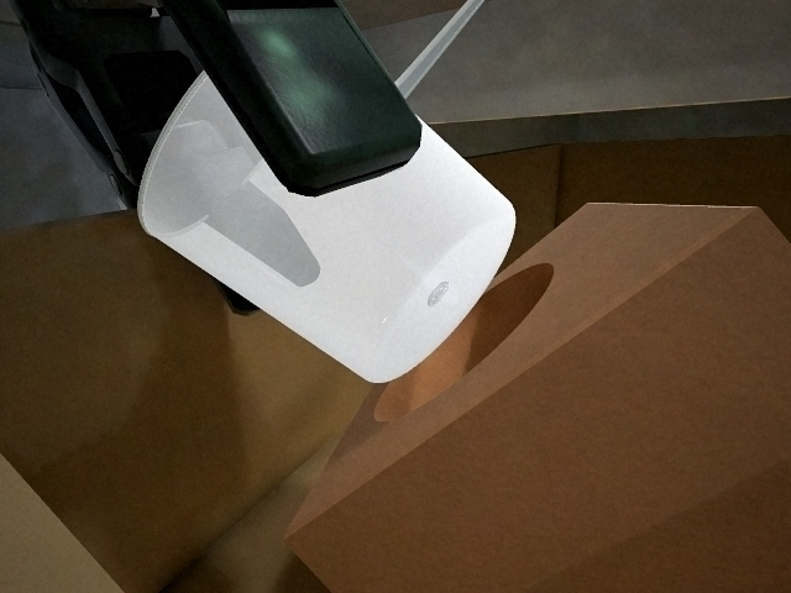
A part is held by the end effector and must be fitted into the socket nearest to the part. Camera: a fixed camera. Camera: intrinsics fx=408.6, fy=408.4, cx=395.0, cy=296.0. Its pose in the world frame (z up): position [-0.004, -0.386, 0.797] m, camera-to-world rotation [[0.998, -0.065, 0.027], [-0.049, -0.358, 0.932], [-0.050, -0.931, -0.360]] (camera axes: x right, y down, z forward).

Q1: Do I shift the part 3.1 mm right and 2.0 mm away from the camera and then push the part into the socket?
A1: Not yet. That move goes the wrong way. Swing the part's rear end 10° right and 9° away from the camera, pivoting on its leading end. Shift the part 3.1 mm left and 2.0 mm away from the camera. Then slide it straight in.
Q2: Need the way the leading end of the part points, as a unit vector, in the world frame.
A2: [0.74, -0.08, -0.66]
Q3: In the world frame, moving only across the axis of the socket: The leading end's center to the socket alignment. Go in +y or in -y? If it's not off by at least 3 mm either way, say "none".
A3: none
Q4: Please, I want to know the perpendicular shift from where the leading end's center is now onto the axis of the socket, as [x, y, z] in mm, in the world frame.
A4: [-2.3, 1.4, -2.4]
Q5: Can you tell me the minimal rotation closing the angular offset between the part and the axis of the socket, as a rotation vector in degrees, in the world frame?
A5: [-7, 8, -9]
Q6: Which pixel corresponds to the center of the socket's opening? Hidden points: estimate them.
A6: (458, 338)
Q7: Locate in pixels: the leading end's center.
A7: (440, 295)
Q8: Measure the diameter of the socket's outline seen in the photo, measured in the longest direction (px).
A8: 234 px
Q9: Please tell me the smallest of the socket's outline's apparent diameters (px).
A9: 51 px
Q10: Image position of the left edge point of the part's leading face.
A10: (374, 376)
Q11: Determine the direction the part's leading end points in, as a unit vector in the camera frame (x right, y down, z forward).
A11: [0.78, 0.60, 0.18]
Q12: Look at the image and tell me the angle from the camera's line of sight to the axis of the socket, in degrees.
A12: 78°
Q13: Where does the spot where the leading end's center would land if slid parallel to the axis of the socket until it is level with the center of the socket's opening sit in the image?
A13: (470, 329)
